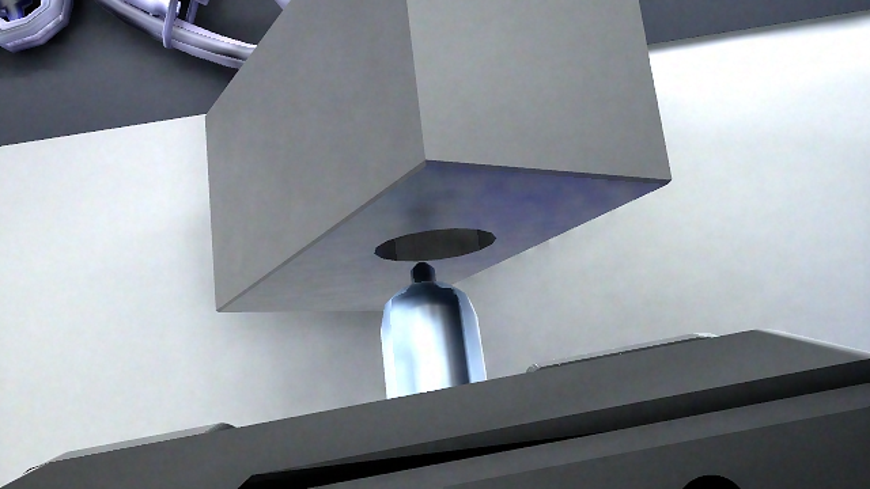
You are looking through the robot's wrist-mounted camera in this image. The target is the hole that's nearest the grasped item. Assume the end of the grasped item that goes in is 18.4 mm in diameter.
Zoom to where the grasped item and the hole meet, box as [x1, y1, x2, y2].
[300, 170, 540, 410]
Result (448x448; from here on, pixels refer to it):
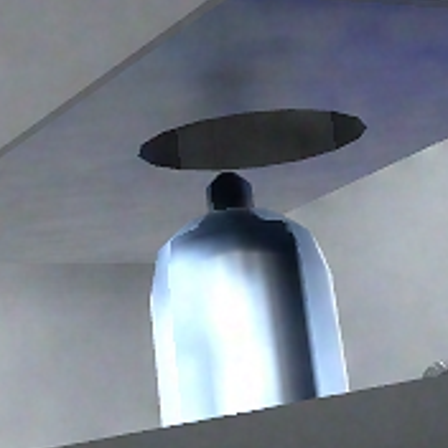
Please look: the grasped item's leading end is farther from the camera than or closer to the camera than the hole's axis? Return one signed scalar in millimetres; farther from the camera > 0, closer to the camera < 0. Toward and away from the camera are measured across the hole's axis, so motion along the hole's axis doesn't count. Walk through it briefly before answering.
Leading end at (226, 175), hole at (252, 141)
Gap along the axis ≈ 3.8 mm
Pushed straight in, it lands at (222, 140)
Its miss has a component of 5.1 px closer to the camera
Scale that way ≈ 2.34 px/mm
Offset = 5.1 / 2.34 = 2.2 mm
Answer: -2.2
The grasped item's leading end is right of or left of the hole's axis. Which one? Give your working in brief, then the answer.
Leading end at (226, 175), hole at (252, 141)
Gap along the axis ≈ 3.8 mm
Pushed straight in, it lands at (222, 140)
Its miss has a component of 29.3 px left
Scale that way ≈ 9.56 px/mm
Offset = 29.3 / 9.56 = 3.1 mm
Answer: Left
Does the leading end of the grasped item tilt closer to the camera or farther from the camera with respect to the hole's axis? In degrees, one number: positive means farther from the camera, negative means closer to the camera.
10
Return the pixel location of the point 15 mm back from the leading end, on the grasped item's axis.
(243, 311)
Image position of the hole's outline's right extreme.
(367, 128)
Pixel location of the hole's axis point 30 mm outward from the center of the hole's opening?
(286, 426)
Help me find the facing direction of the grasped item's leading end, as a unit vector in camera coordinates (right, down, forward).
[-0.12, -0.90, 0.42]
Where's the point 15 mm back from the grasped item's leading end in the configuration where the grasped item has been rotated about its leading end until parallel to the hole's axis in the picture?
(243, 317)
